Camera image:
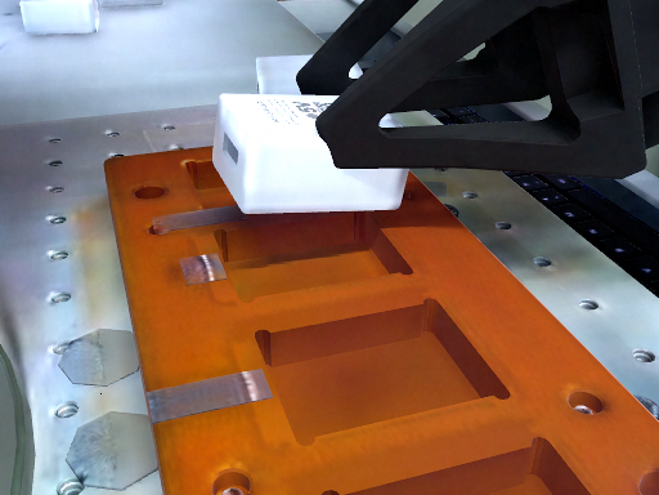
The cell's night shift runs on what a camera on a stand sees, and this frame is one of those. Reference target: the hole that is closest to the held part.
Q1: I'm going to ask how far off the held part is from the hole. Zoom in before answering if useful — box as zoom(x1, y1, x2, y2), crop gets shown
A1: zoom(80, 20, 450, 390)
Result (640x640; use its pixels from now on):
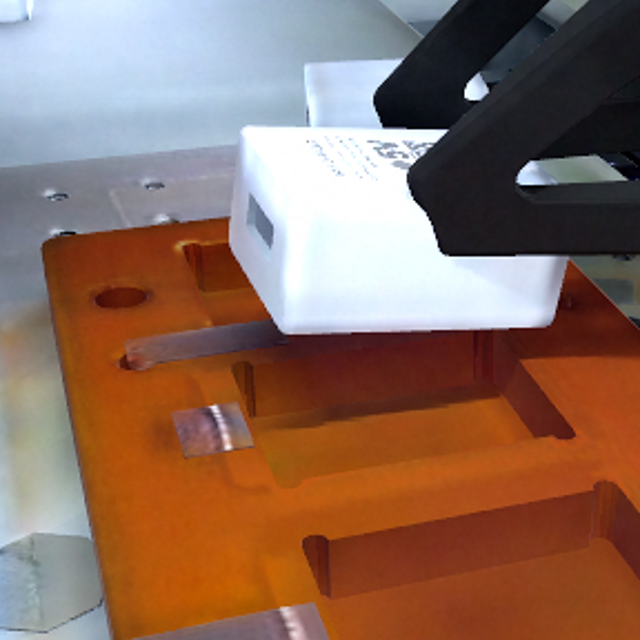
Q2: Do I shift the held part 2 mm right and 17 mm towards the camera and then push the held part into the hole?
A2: No. Tilt the held part's tail end 10 degrees left, pivoting on its leading end. Turn it 4 degrees clockwise, as seen from its tail end. Then make that move, and slide it straight in.
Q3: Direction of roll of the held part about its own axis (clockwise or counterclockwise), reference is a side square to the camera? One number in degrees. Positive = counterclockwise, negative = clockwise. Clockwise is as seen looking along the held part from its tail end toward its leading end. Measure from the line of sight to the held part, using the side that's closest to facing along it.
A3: 25
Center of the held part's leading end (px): [384, 288]
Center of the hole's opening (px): [396, 399]
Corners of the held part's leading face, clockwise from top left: [225, 246], [467, 246], [547, 332], [282, 340]
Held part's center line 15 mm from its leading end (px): [399, 205]
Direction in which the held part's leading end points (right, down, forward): [-0.18, 0.86, 0.49]
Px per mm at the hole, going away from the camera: 3.2
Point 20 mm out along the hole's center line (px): [396, 286]
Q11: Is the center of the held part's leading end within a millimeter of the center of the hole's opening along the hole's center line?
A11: No
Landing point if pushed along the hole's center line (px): [384, 348]
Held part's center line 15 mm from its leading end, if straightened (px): [383, 204]
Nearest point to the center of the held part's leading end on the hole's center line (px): [396, 336]
